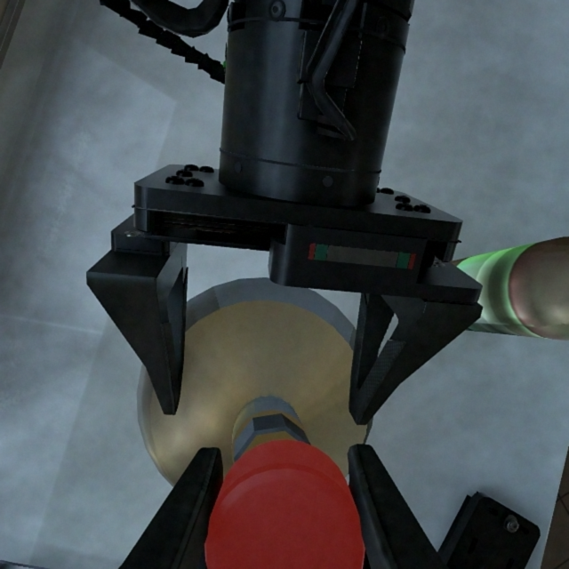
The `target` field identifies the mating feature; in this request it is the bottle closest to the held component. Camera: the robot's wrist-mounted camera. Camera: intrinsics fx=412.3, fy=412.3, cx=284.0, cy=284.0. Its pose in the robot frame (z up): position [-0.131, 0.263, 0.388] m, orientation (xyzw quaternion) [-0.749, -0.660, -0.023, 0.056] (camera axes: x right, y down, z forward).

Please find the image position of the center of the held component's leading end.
[284, 504]

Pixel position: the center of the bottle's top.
[275, 468]

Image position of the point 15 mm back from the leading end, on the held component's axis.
[284, 537]

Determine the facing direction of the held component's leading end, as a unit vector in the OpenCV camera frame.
[0.00, 0.08, 1.00]

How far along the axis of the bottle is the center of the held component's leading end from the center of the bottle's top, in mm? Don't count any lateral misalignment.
30.6 mm

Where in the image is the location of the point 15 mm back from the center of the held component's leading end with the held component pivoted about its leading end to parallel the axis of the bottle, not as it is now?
[292, 539]

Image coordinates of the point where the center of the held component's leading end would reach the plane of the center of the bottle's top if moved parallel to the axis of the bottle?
[274, 458]

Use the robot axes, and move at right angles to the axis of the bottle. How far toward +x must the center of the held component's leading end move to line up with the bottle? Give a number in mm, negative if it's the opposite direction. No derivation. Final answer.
3.0

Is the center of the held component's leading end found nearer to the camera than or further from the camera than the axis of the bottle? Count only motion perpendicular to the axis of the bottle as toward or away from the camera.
Nearer

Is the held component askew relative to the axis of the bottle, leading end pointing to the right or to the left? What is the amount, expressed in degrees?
6° right

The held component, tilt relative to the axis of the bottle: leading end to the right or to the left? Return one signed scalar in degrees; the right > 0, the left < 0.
6

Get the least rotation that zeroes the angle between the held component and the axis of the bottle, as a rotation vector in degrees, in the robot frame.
[-6, 2, 0]

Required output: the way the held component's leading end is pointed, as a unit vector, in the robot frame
[0.04, 0.11, -0.99]

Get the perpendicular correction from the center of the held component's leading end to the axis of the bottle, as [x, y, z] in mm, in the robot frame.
[3.0, -0.2, 0.0]

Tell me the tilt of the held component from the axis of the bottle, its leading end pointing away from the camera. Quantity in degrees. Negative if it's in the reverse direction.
3

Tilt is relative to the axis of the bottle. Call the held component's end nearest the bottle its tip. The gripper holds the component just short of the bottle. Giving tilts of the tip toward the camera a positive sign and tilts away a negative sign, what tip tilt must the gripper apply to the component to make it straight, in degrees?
+3°

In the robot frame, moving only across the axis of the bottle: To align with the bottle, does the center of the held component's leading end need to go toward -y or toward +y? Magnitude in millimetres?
0.2 mm -y
